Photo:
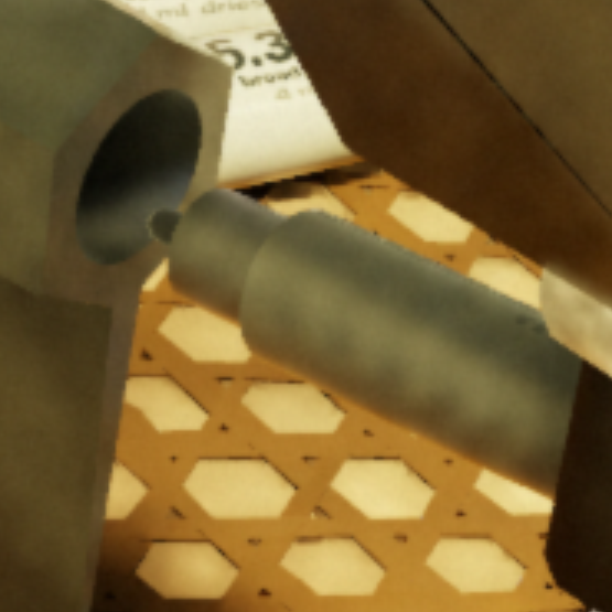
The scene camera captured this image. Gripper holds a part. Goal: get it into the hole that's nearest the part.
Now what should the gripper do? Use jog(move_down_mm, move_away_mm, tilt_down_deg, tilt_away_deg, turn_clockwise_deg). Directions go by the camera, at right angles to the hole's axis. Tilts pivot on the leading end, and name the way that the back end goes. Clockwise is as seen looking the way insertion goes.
jog(-2.3, -0.7, 3, 9, 0)
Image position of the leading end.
(152, 219)
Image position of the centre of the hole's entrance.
(140, 178)
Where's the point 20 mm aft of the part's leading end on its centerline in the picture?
(365, 323)
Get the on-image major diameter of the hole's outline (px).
192
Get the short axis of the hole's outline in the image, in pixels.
99
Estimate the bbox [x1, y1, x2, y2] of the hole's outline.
[75, 89, 201, 265]
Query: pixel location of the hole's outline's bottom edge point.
(94, 263)
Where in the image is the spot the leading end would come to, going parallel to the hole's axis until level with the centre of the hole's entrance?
(130, 206)
